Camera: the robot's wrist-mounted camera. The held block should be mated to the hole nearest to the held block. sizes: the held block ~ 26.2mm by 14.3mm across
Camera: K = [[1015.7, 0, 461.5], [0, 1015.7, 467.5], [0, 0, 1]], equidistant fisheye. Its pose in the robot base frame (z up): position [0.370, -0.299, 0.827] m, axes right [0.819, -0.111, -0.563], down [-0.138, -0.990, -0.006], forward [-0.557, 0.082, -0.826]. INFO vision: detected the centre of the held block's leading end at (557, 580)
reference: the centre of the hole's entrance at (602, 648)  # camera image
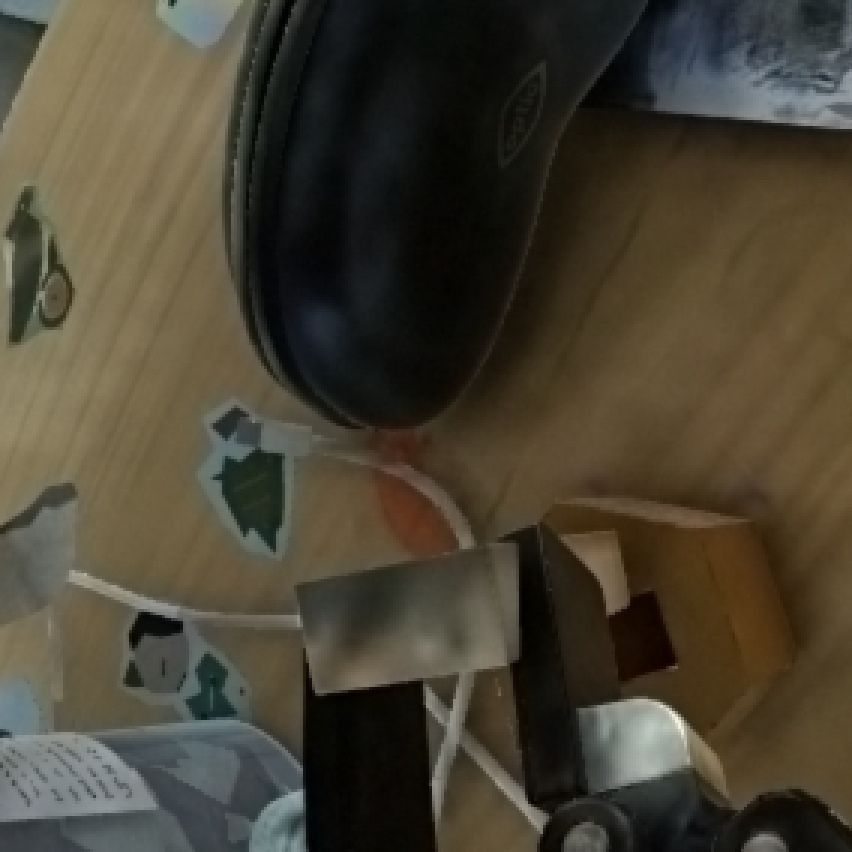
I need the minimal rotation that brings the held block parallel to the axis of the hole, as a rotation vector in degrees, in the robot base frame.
[0, -14, 0]
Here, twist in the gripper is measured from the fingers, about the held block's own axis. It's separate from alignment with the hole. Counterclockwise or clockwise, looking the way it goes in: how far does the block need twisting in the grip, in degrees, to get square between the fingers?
counterclockwise, 8 degrees
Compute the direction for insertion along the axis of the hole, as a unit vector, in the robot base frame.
[0.00, 0.00, -1.00]
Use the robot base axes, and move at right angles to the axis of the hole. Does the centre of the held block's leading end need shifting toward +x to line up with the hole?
yes
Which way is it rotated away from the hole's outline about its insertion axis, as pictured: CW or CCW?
CW
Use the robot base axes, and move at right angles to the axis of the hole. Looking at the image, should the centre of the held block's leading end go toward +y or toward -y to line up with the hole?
-y
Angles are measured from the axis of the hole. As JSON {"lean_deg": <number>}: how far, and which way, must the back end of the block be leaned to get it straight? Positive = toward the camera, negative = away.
{"lean_deg": -14}
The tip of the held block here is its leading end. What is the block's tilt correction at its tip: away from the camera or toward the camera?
The tip needs 14° toward the camera.
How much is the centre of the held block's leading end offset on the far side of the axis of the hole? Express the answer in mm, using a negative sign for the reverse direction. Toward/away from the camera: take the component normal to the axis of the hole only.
2.4
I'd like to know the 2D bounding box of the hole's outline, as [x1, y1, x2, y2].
[531, 586, 679, 705]
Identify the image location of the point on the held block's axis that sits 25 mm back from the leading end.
(519, 591)
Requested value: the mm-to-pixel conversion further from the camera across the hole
4.6
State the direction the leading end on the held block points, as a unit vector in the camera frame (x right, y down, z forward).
[0.35, 0.04, 0.94]
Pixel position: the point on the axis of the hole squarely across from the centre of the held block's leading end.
(587, 653)
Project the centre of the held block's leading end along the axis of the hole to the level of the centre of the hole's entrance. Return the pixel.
(573, 577)
